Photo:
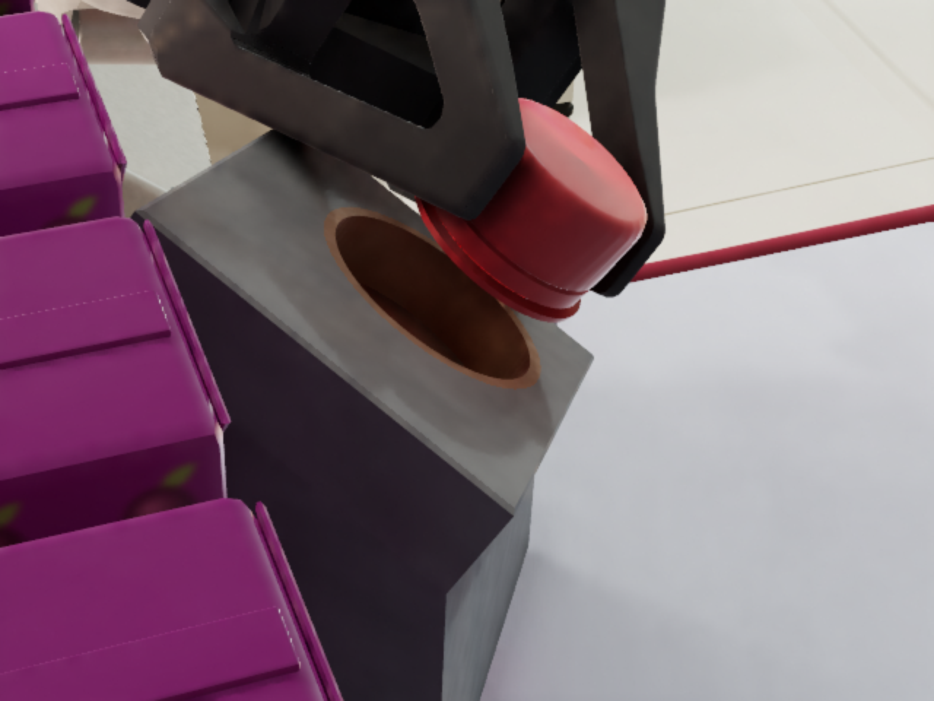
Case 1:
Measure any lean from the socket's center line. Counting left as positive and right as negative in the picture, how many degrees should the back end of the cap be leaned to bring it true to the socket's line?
3°
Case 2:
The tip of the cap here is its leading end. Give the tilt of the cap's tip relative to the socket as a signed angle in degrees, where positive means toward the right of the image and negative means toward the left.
-3°
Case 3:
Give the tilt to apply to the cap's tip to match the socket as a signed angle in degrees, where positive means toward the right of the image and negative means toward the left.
+3°
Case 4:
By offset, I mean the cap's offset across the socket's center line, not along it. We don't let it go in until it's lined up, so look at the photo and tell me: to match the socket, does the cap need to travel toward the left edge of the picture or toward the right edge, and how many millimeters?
Toward the left edge, 2.8 mm
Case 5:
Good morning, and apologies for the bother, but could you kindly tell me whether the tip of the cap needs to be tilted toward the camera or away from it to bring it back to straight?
Toward
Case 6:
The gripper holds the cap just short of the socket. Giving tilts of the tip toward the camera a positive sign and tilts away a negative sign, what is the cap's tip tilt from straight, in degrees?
-4°
